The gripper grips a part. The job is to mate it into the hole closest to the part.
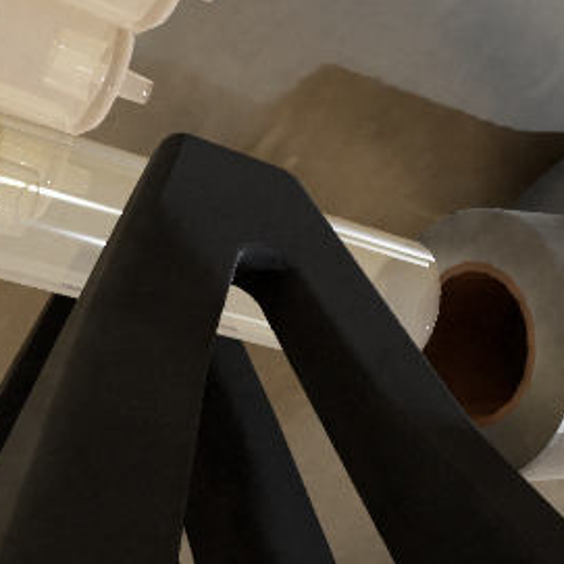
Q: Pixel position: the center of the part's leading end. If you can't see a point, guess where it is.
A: (400, 309)

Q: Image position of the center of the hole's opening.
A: (471, 344)

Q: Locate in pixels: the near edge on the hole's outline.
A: (528, 346)

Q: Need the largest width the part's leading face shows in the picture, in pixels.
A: 137

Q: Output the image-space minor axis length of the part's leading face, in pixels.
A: 78

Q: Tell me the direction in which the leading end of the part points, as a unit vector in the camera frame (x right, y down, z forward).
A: [0.83, 0.28, 0.49]

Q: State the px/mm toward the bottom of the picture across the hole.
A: 9.8

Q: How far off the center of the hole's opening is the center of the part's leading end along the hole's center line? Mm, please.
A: 3.3 mm

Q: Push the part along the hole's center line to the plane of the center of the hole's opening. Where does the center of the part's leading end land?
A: (422, 309)

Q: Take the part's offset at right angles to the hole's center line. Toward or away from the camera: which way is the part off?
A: Away from the camera

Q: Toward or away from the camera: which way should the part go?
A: Toward the camera

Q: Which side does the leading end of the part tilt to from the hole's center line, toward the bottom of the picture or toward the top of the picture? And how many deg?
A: 11.6° down

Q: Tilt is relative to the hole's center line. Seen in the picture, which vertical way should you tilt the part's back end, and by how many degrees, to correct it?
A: Down, 11.6°

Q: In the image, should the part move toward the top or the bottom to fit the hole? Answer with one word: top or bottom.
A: bottom

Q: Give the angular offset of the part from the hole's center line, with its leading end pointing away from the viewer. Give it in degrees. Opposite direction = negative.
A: -9.3
